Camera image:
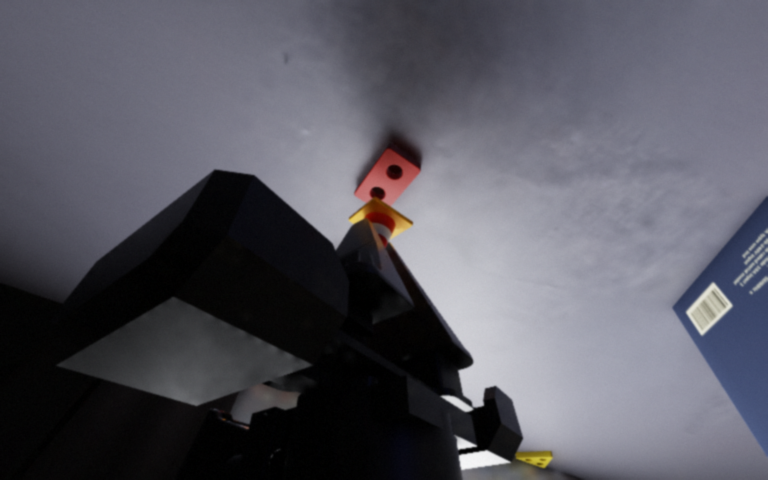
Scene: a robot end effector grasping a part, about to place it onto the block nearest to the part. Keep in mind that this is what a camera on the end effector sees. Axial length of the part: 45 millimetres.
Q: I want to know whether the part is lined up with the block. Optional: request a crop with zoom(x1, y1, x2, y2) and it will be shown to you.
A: zoom(310, 100, 480, 270)
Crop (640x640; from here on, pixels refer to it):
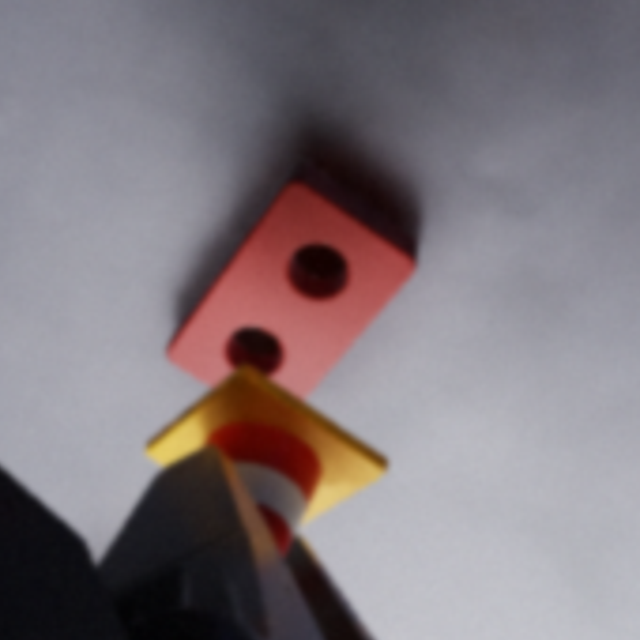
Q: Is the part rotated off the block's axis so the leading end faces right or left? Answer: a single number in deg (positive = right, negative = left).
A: 0
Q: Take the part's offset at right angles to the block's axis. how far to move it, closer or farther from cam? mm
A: closer, 6.4 mm
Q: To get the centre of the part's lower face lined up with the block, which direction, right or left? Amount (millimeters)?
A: 3.0 mm left
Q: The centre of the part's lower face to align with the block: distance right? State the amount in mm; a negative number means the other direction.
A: -3.0
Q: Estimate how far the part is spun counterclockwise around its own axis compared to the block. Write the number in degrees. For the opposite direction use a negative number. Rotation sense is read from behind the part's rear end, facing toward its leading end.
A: -7
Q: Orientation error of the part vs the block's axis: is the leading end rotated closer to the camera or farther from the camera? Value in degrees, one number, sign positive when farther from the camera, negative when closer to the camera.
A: -14
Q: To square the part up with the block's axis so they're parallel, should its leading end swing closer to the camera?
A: No
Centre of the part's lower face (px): x=265, y=450
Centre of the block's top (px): x=285, y=313
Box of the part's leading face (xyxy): [146, 360, 392, 526]
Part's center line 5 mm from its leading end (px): x=258, y=475
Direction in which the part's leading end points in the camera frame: [0.21, -0.80, 0.57]
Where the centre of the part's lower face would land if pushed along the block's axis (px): x=293, y=348
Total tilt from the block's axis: 14 degrees
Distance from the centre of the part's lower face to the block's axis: 7.0 mm
